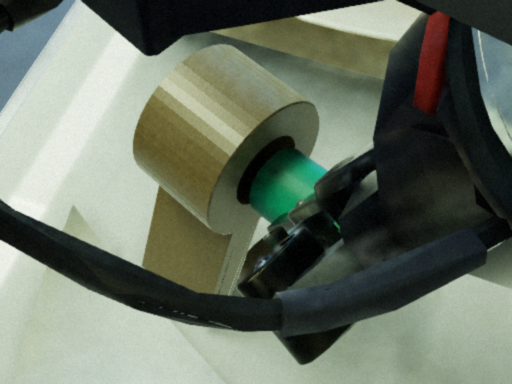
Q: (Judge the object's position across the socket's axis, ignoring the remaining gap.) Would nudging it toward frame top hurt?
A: No
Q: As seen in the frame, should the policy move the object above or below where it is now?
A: Above
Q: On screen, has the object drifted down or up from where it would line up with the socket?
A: Down
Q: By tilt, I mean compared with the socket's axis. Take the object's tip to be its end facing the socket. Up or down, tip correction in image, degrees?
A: Up 2°
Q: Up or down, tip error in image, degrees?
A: Down 2°
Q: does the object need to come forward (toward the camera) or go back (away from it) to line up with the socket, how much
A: forward, 3.8 mm
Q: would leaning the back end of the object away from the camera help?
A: yes
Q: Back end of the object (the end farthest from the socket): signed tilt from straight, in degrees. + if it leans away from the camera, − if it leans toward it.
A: -9°
